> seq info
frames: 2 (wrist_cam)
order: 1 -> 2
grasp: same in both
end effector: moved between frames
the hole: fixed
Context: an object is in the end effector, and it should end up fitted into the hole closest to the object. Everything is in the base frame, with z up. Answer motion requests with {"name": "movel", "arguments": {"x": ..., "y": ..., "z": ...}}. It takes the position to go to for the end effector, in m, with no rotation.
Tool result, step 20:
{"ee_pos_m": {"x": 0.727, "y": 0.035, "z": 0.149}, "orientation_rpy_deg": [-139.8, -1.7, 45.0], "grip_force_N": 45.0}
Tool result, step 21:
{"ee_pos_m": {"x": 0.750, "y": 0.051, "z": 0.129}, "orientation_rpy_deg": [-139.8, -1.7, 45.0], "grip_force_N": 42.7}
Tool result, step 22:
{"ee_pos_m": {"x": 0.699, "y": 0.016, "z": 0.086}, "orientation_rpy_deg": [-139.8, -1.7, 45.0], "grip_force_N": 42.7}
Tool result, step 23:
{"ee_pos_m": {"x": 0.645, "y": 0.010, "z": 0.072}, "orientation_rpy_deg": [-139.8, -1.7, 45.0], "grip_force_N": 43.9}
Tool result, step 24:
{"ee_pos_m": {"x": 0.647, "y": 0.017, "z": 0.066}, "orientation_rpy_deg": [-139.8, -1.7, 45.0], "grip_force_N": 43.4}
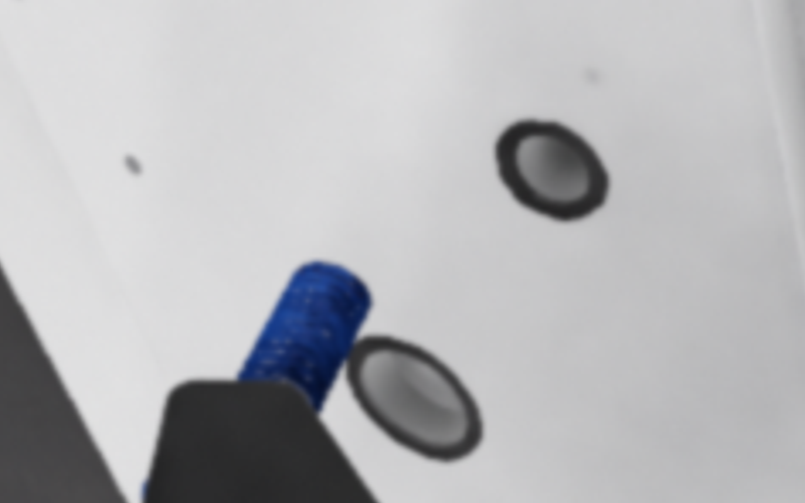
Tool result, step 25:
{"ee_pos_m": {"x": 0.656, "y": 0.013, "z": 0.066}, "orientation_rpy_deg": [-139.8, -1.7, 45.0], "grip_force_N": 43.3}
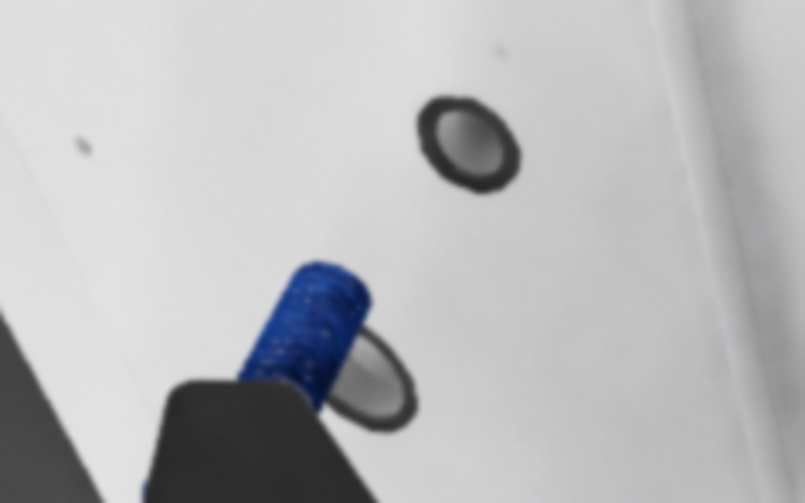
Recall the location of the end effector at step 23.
{"x": 0.645, "y": 0.010, "z": 0.072}
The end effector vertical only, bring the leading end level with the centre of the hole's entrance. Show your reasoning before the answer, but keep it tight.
Now at {"x": 0.656, "y": 0.013, "z": 0.066}
Move by {"x": 0.000, "y": 0.000, "z": -0.029}
x: 0.656 + 0.000 = 0.656
y: 0.013 + 0.000 = 0.013
z: 0.066 - 0.029 = 0.037
Final answer: {"name": "movel", "arguments": {"x": 0.656, "y": 0.013, "z": 0.037}}
